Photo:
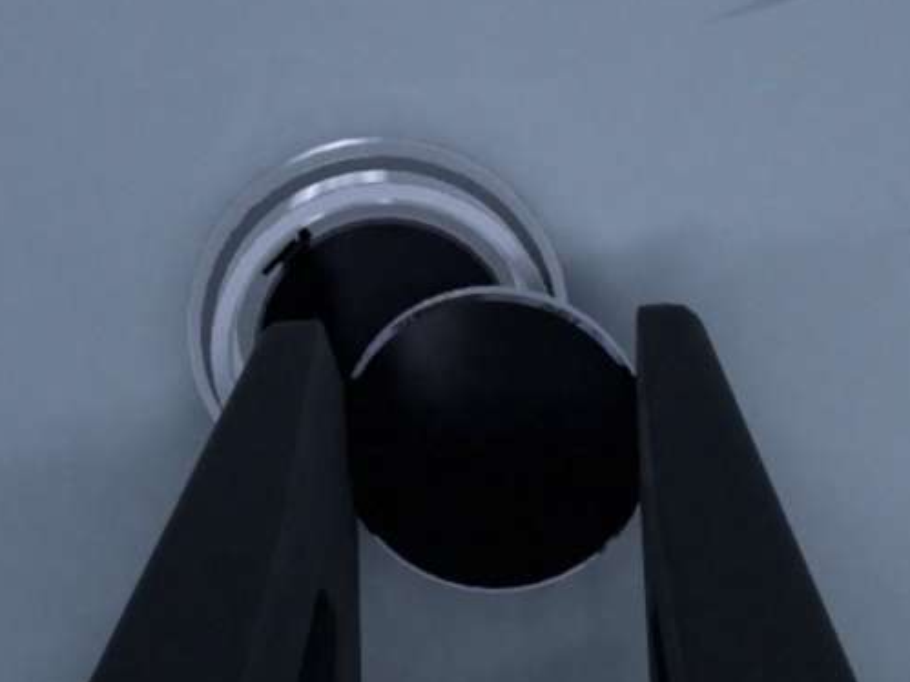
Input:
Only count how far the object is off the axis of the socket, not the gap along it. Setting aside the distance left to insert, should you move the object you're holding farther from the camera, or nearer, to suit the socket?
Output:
Nearer

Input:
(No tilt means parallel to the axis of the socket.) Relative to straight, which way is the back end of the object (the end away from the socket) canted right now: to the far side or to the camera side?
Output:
Camera side

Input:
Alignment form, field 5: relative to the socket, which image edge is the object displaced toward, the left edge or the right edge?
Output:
Right edge

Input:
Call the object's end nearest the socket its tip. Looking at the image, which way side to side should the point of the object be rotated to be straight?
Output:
Left

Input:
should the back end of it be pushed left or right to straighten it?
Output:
right
